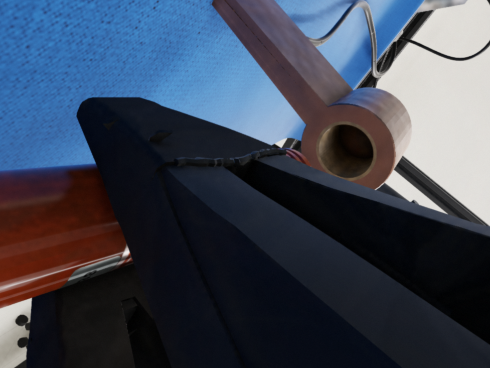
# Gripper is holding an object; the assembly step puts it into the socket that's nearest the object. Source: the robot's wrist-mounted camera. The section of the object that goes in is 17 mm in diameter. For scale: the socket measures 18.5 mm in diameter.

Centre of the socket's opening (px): (345, 151)
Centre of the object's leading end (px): (287, 178)
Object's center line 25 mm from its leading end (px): (235, 188)
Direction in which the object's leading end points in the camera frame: [0.52, -0.05, 0.85]
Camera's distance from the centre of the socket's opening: 15.2 cm
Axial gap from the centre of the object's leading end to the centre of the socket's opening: 33 mm
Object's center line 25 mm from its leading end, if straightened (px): (243, 216)
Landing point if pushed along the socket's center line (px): (327, 145)

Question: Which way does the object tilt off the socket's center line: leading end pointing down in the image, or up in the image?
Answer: Down

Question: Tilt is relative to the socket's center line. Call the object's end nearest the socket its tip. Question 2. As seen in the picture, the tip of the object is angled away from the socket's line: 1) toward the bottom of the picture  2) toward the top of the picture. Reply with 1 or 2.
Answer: 1

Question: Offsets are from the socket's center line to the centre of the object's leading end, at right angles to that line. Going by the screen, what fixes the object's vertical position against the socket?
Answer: Bring it lower

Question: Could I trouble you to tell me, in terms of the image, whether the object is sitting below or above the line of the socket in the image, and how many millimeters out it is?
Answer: Above, 1 mm
